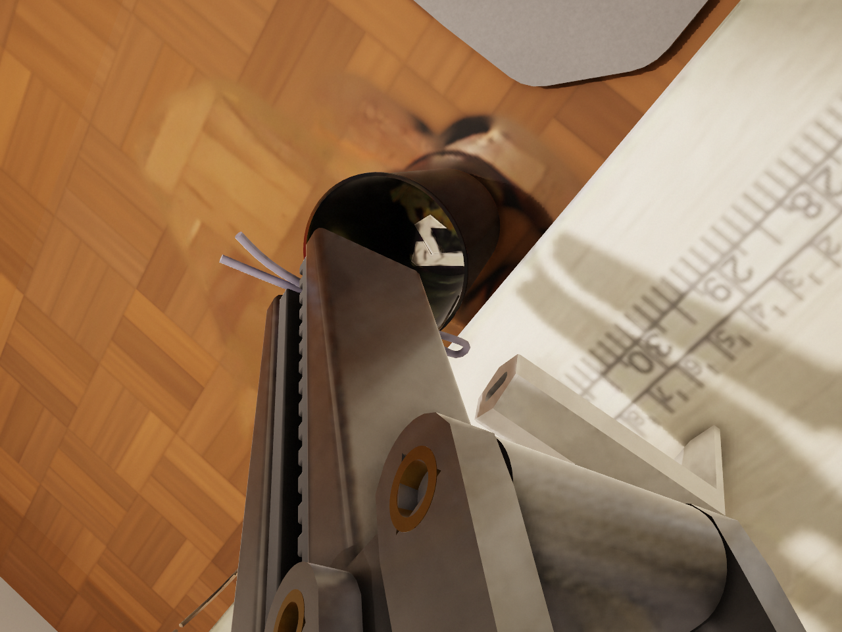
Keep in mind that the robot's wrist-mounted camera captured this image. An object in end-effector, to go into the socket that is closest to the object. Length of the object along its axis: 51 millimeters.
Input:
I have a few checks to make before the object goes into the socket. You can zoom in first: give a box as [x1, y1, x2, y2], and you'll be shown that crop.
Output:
[420, 320, 530, 430]
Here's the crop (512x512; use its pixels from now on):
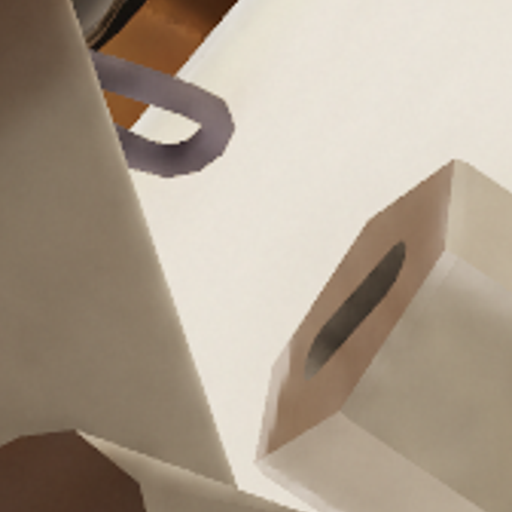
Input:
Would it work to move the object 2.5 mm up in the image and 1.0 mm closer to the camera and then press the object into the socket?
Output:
No. That move goes the wrong way. Tilt the object's tail end 11° up in the image and 18° farther from the camera, pivoting on its leading end. Shift the object 2.5 mm down in the image and 1.0 mm closer to the camera. Then push it straight in.
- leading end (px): (223, 149)
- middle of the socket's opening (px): (354, 310)
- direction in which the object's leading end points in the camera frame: [0.85, 0.35, 0.40]
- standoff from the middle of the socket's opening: 8.5 mm
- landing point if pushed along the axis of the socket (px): (382, 258)
